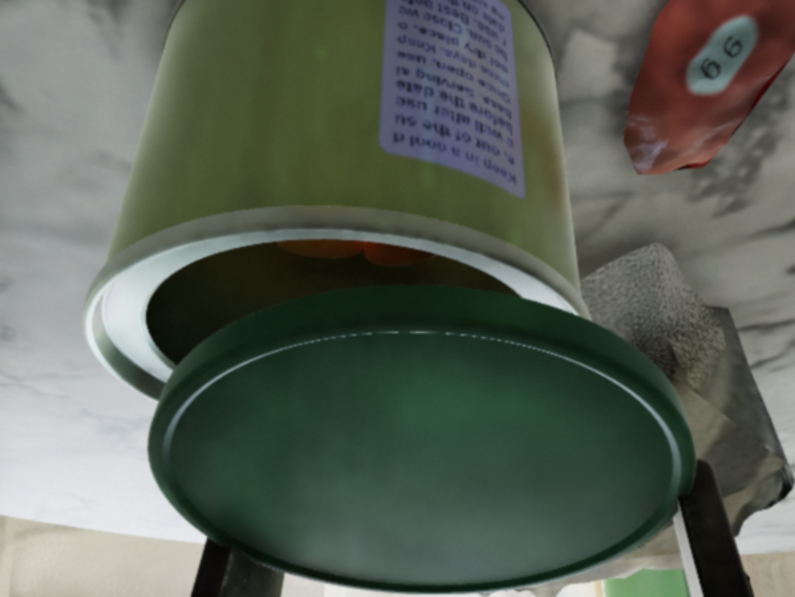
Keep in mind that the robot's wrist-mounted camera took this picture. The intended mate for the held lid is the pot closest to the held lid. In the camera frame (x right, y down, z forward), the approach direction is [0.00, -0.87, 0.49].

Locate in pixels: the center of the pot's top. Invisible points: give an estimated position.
[344, 367]
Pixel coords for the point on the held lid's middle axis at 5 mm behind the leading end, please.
[421, 489]
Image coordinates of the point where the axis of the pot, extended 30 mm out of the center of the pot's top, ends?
[333, 545]
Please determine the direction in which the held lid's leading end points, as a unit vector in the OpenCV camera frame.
[0.02, -0.72, 0.69]
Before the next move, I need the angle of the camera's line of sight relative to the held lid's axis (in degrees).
59
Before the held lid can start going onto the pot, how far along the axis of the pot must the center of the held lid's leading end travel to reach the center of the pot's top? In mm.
15.0 mm
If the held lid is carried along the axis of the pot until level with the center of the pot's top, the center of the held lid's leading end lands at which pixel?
[421, 383]
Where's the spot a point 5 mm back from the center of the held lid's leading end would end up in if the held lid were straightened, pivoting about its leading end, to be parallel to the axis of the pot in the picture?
[421, 491]
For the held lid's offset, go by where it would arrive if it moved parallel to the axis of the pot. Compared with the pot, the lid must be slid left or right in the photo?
Left
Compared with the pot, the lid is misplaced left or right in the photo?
Right
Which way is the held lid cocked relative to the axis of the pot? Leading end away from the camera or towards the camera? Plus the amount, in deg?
14° away
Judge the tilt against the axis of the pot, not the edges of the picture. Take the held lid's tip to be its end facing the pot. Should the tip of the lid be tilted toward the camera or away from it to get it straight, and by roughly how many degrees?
Toward the camera, 14°
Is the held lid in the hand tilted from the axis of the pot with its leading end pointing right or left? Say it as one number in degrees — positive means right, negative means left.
2
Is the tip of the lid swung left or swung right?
It's swung right.
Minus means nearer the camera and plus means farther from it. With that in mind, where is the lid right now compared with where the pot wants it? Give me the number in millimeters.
+6.2 mm
